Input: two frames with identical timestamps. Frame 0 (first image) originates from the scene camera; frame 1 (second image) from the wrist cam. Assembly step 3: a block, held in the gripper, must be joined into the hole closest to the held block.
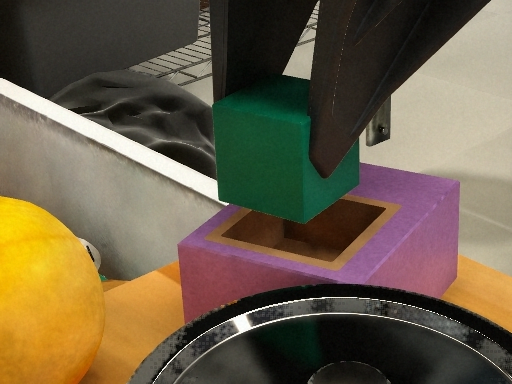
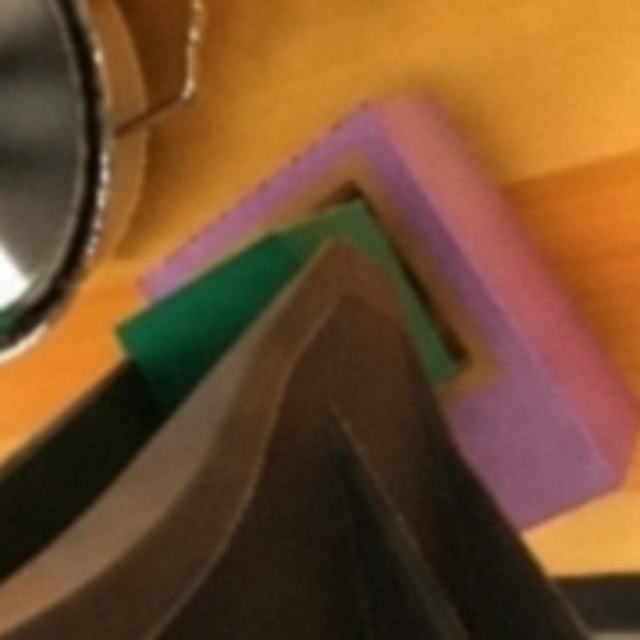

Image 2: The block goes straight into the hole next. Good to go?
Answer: Not yet. Turn the block 5° counterclockwise, as seen from its tail end. Move the block 4 mm left and 3 mm down in the image. Then guide it straight in.
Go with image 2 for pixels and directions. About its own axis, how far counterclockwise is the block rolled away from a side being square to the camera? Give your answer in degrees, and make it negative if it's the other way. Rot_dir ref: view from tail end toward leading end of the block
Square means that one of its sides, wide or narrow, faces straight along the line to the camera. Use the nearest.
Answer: -5
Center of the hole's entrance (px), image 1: (304, 221)
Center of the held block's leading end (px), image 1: (289, 193)
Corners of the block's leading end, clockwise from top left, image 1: (217, 201), (276, 164), (360, 185), (304, 225)
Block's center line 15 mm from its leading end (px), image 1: (287, 143)
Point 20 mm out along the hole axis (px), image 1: (302, 157)
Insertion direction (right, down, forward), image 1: [0.05, 0.90, 0.43]
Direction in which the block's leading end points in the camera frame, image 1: [0.05, 0.90, 0.43]
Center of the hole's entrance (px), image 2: (331, 325)
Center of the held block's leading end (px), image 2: (332, 324)
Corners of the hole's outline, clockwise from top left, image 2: (201, 289), (352, 177), (476, 366), (311, 460)
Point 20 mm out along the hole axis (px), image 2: (275, 360)
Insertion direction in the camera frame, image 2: [0.41, -0.21, 0.89]
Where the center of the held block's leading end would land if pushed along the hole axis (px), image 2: (352, 312)
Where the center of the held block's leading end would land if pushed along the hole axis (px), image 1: (290, 218)
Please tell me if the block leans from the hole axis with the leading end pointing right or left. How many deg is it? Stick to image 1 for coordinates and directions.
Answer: 0°
